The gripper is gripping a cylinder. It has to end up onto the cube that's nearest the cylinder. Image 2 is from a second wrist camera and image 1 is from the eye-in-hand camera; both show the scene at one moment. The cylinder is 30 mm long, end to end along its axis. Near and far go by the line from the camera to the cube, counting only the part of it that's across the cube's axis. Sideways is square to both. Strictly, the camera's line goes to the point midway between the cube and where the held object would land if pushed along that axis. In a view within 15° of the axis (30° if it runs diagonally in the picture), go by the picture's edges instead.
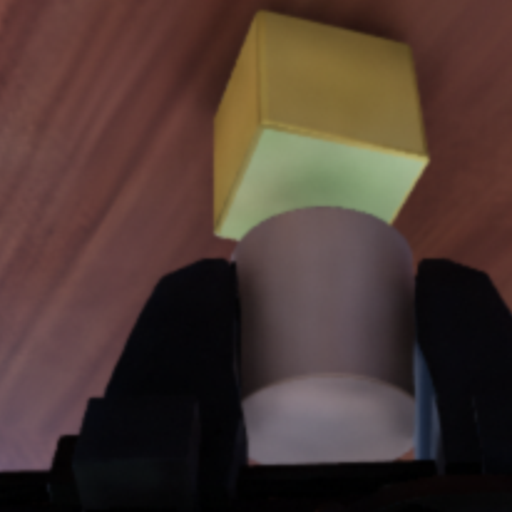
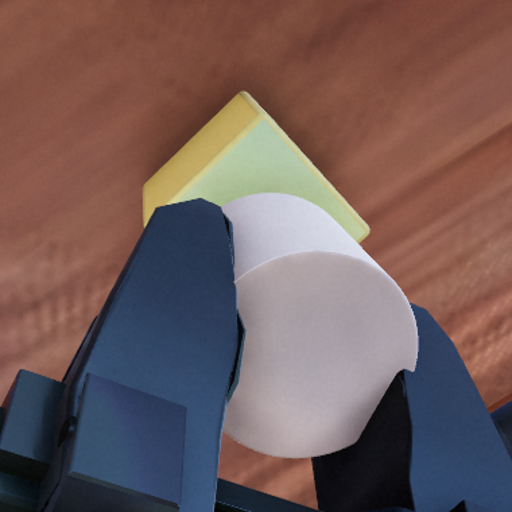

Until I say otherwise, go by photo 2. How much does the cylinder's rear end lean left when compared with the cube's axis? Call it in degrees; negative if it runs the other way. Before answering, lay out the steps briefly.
Leading end at (265, 281)
30 mm back along its center line: (309, 359)
If it were straight, that would be at (299, 361)
The difference has a component of 9.0 px right
At about 7.92 px/mm, that's 9.0 / 7.92 = 1.1 mm
Its rear end leans asin(1.1 / 30) = 2° that way, so its leading end points left
Answer: -2

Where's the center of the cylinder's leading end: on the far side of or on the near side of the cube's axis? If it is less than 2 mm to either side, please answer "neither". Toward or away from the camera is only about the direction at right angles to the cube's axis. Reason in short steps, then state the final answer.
Photo 2: leading end at (265, 281), cube at (259, 230)
Photo 1: leading end at (321, 264), cube at (318, 199)
Let g be the gap along the axis, d the offset away from photo 2's camera, and s the offset to the right in photo 2
s ≈ -2.6 mm
In photo 2 it looks 7.8 mm out along the axis: 0.31 g + 0.95 d + 0.03 s = 7.8
In photo 1 it looks 10.4 mm out along the axis: 0.74 g - 0.44 d + 0.51 s = 10.4
Solving: g = 17.4 mm, d = 2.6 mm
Answer: Far side
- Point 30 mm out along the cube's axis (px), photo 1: (329, 342)
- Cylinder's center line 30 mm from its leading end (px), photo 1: (326, 428)
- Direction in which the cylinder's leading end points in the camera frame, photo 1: [-0.05, -0.85, 0.53]
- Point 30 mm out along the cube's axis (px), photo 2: (287, 287)
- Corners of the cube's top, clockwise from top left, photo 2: (139, 227), (264, 108), (375, 232), (255, 339)
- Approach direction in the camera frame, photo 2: [-0.12, -0.38, 0.92]
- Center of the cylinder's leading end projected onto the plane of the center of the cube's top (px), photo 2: (251, 249)
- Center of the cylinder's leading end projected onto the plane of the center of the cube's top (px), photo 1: (315, 184)
